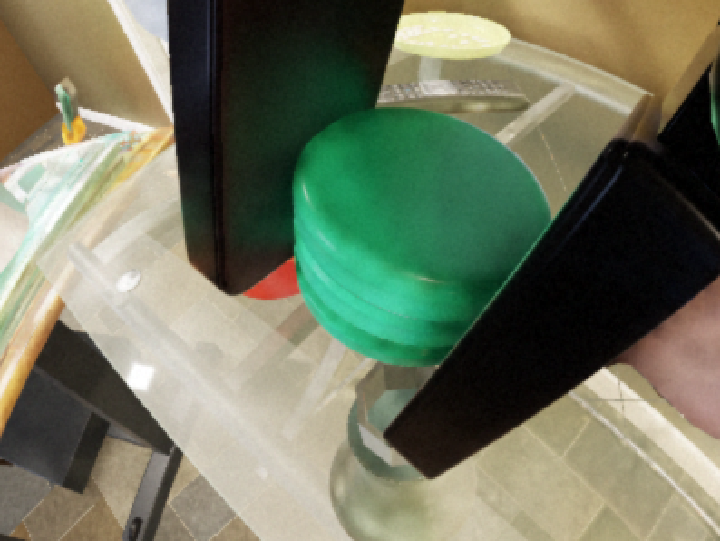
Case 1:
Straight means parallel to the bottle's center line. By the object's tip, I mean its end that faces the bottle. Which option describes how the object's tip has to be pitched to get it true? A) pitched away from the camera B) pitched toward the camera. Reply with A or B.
B

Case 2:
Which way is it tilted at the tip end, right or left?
left

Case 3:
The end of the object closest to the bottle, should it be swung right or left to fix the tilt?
It should be swung right.
